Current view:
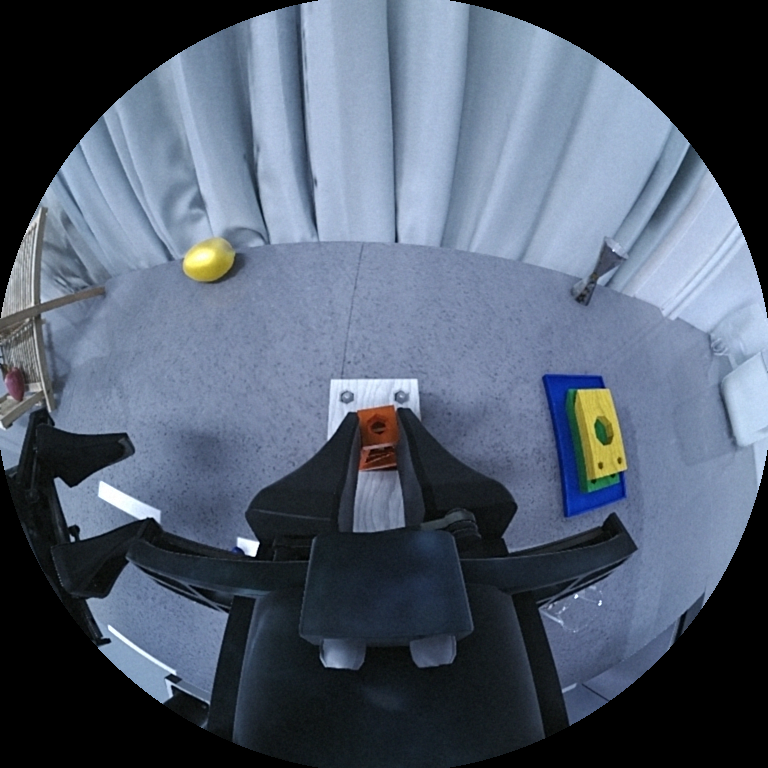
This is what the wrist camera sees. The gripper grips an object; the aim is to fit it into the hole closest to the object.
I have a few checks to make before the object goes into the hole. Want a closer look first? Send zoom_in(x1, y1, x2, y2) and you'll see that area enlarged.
zoom_in(310, 360, 440, 490)
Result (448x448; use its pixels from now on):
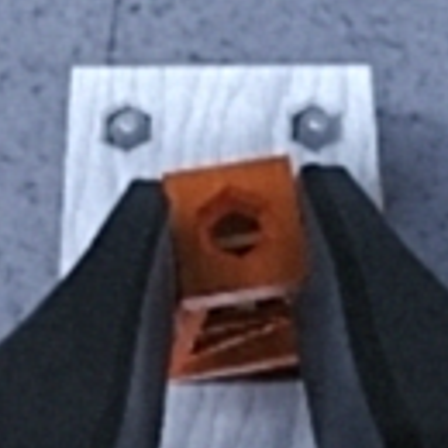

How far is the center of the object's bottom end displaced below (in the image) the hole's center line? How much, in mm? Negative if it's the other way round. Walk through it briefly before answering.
Leading end at (234, 284), hole at (222, 288)
Gap along the axis ≈ 1.1 mm
Pushed straight in, it lands at (234, 286)
Its miss has a component of 2.5 px up in the image
Scale that way ≈ 5.69 px/mm
Offset = 2.5 / 5.69 = 0.4 mm
Answer: -0.4

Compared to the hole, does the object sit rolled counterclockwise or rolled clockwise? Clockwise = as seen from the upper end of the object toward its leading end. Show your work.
Across its leading end, its midline runs from (146, 298) to (321, 270)
Matched to the hole, that would run from (146, 284) to (322, 283)
So it's rolled about 9° counterclockwise
Answer: Counterclockwise

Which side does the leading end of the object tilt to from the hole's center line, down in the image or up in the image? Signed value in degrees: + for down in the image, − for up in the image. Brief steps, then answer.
Leading end at (234, 284)
30 mm back along its center line: (235, 244)
If it were straight, that would be at (235, 239)
The difference has a component of 4.4 px down in the image
At about 6.95 px/mm, that's 4.4 / 6.95 = 0.6 mm
Its upper end leans asin(0.6 / 30) = 1° that way, so its leading end points up in the image
Answer: -1

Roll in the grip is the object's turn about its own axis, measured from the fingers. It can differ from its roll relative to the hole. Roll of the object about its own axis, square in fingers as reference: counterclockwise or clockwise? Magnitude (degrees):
Counterclockwise, 9°
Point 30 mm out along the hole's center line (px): (221, 244)
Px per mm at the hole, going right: 5.9
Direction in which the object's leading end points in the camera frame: [-0.03, 0.40, 0.92]
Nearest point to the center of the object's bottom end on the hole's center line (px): (222, 287)
